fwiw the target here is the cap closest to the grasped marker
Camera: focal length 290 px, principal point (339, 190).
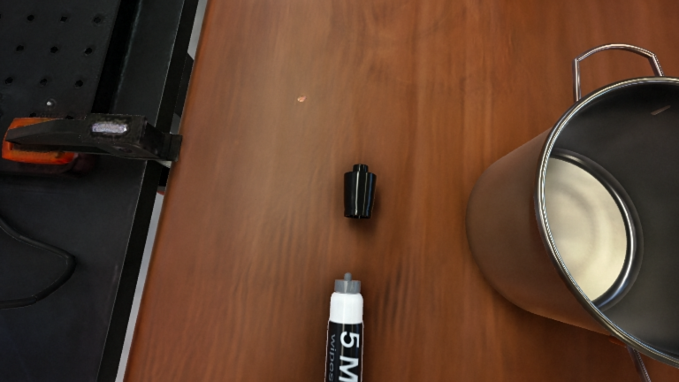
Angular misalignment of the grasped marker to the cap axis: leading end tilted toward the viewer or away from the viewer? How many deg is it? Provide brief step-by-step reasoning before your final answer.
If it were straight, the grasped marker would be seen about 94° from end-on
It's seen about 92° from end-on
Its back end leans 94 - 92 = 2° toward the viewer, so its leading end points away from the viewer
So: away, 2°
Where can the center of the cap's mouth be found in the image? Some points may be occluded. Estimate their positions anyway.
(357, 217)
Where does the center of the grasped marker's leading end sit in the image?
(348, 272)
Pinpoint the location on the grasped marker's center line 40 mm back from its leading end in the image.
(344, 358)
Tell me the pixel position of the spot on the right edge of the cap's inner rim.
(370, 217)
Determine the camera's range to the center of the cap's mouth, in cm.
15.7 cm
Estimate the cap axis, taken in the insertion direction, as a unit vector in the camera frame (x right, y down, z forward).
[0.07, -0.98, 0.20]
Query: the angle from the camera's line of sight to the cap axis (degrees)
83°
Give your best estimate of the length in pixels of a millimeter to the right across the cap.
1.9
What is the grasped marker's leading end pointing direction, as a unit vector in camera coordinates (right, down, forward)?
[0.05, -0.97, 0.24]
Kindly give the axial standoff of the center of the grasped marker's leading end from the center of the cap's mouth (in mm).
29.1 mm
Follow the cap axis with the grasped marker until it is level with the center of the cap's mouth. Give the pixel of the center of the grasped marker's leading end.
(351, 216)
